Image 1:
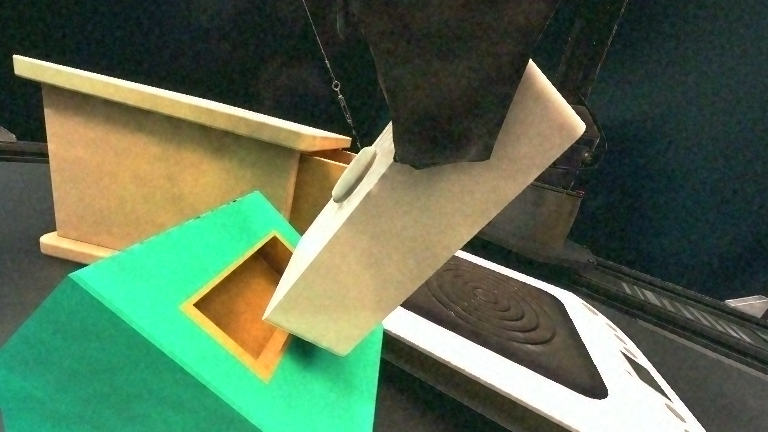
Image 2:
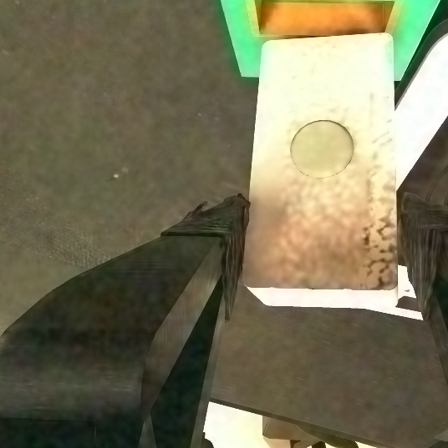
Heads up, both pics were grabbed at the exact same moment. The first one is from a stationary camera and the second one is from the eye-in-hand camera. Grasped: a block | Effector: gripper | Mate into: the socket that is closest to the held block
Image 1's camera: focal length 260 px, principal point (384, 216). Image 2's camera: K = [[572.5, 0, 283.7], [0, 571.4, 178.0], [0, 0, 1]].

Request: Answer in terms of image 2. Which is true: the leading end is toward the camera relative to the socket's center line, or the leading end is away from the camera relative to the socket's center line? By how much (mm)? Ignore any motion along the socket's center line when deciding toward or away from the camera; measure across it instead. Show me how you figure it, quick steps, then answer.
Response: Image 2: leading end at (330, 58), socket at (322, 18)
Image 1: leading end at (316, 290), socket at (272, 289)
Let g be the gap along the axis, d the offset away from image 2's camera, and s the offset to the right in image 2
s ≈ 2.6 mm
In image 2 it looks 11.2 mm out along the axis: 0.9 g + 0.44 d = 11.2
In image 1 it looks 7.9 mm across the axis (down is positive): 0.97 d - 0.23 s = 7.9
Solving: g = 8.2 mm, d = 8.8 mm
So: Away, 8.8 mm
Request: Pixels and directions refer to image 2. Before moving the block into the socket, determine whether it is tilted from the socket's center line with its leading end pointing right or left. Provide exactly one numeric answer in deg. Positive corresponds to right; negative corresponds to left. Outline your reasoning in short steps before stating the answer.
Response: Leading end at (330, 58)
50 mm back along its center line: (324, 220)
If it were straight, that would be at (326, 229)
The difference has a component of 2.3 px left
At about 3.76 px/mm, that's 2.3 / 3.76 = 0.6 mm
Its rear end leans asin(0.6 / 50) = 1° that way, so its leading end points right
So: 1
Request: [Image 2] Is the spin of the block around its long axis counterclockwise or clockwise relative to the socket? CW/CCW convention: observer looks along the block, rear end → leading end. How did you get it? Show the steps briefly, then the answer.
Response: Across its leading end, its midline runs from (271, 61) to (392, 55)
Matched to the socket, that would run from (270, 55) to (391, 61)
So it's rolled about 9° counterclockwise
So: Counterclockwise
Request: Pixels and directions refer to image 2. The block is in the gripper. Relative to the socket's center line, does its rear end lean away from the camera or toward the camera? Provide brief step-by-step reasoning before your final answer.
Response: If it were straight, the block would be seen about 67° from end-on
It's seen about 55° from end-on
Its rear end leans 67 - 55 = 12° toward the camera, so its leading end points away from the camera
So: Toward
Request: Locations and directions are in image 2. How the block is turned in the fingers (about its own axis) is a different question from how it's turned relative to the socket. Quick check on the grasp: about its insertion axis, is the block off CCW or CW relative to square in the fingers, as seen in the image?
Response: CCW
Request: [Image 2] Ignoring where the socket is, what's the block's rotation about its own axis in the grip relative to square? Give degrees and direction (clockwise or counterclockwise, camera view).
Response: 10° counterclockwise
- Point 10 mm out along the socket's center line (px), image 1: (296, 271)
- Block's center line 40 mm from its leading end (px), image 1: (405, 189)
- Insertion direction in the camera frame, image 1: [-0.78, 0.57, 0.26]
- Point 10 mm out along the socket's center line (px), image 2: (321, 52)
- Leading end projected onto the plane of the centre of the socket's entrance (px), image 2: (331, 32)
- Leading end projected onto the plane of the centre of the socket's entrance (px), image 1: (297, 303)
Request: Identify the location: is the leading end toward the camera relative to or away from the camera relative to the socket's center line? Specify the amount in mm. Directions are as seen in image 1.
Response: Away, 5.0 mm
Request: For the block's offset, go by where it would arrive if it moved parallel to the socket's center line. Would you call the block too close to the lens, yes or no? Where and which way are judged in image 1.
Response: No
